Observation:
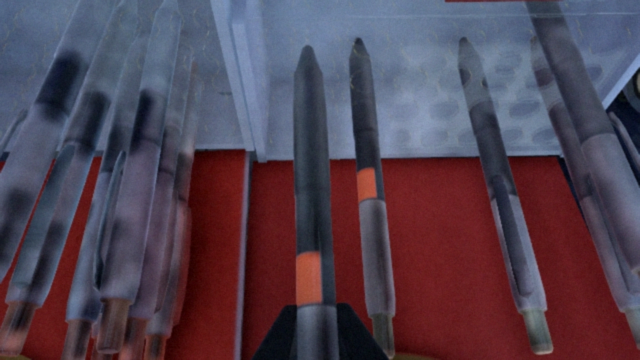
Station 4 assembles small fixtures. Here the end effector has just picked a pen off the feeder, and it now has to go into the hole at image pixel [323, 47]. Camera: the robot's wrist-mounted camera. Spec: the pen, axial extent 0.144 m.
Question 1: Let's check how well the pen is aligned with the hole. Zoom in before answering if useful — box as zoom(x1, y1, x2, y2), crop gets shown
zoom(230, 0, 350, 120)
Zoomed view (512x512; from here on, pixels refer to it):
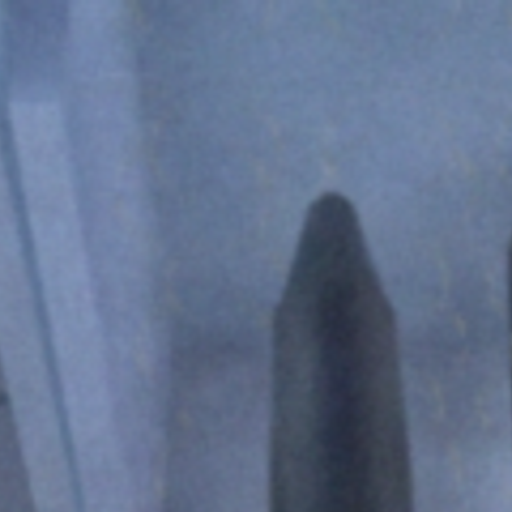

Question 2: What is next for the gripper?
Swing the pen's tail end 5.4 deg to the near side, pivoting on its leading end. Move the pen 6 mm right and 3 mm to the far side. Then push it straight in.
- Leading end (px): (331, 202)
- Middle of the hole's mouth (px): (398, 201)
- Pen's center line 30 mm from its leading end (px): (341, 498)
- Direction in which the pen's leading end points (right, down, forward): [-0.04, -0.87, 0.49]
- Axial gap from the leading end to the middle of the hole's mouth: 3 mm
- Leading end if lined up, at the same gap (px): (399, 228)
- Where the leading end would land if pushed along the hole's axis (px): (330, 175)
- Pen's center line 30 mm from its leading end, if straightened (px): (334, 473)
